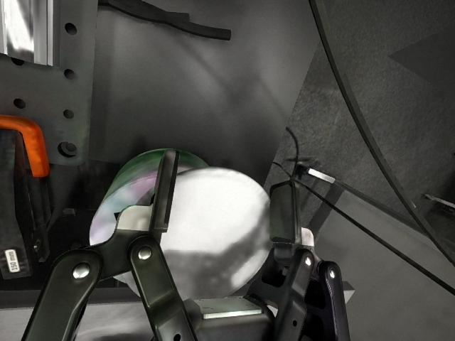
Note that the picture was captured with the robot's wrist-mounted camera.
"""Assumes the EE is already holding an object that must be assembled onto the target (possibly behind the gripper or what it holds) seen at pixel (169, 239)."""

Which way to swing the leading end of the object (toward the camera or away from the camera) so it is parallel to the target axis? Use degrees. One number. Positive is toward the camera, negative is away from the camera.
5
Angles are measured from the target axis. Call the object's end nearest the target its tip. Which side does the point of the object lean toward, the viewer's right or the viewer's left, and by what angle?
The viewer's left, 4°
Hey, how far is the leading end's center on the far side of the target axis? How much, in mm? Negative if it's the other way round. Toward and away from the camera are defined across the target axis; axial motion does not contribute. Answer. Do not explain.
-3
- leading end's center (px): (205, 239)
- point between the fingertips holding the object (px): (234, 160)
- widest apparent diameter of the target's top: 148 px
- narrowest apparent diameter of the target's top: 110 px
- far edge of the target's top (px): (178, 285)
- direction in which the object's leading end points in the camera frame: [-0.34, -0.29, 0.90]
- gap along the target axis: 11 mm
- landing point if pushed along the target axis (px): (202, 229)
